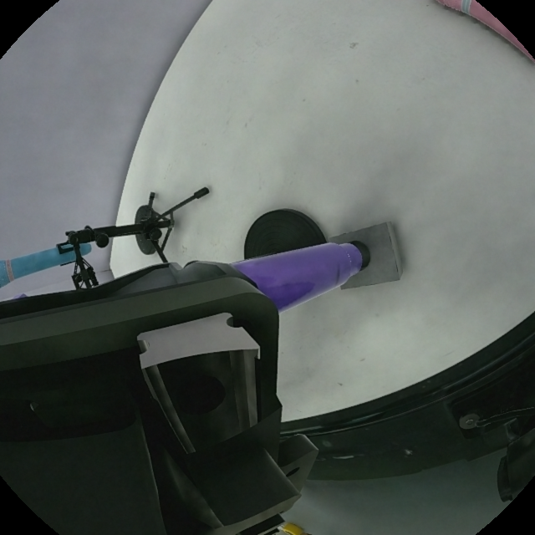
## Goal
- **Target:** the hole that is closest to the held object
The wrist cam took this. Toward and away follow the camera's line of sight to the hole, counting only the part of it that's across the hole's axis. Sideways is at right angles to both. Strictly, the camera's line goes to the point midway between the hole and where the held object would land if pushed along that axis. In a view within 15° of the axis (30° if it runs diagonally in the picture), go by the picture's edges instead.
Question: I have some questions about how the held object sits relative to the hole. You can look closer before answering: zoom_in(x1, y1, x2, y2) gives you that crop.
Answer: zoom_in(260, 190, 390, 320)
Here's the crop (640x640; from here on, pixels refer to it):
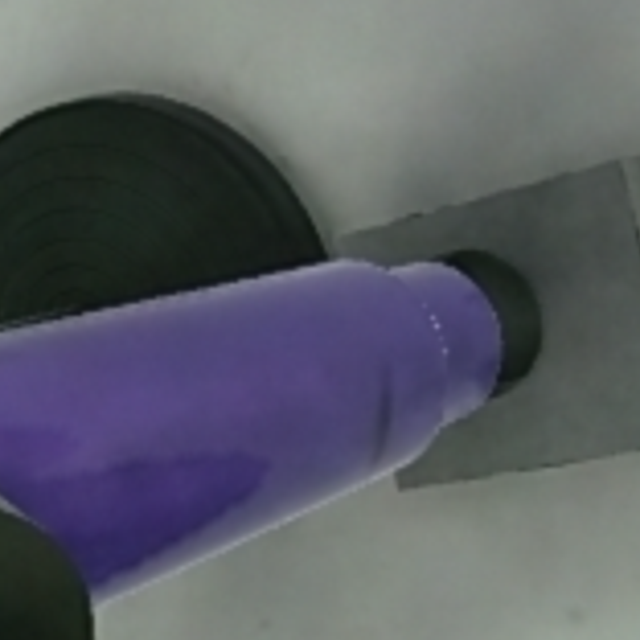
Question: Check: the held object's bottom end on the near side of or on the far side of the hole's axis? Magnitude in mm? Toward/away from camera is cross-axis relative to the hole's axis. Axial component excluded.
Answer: 0.6 mm to the near side
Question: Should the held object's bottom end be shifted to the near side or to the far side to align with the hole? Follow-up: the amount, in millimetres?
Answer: 0.6 mm to the far side
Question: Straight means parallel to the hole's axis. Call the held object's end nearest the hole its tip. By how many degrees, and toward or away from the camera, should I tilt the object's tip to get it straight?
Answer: 14 degrees, away from the camera.
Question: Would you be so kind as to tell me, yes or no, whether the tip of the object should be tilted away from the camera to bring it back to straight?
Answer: Yes
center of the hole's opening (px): (468, 326)
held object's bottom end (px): (437, 340)
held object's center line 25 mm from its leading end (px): (343, 372)
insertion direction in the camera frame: [0.61, -0.20, 0.77]
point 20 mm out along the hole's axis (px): (433, 345)
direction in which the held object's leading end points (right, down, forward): [0.79, -0.21, 0.57]
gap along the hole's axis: 18.9 mm
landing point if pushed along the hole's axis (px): (470, 322)
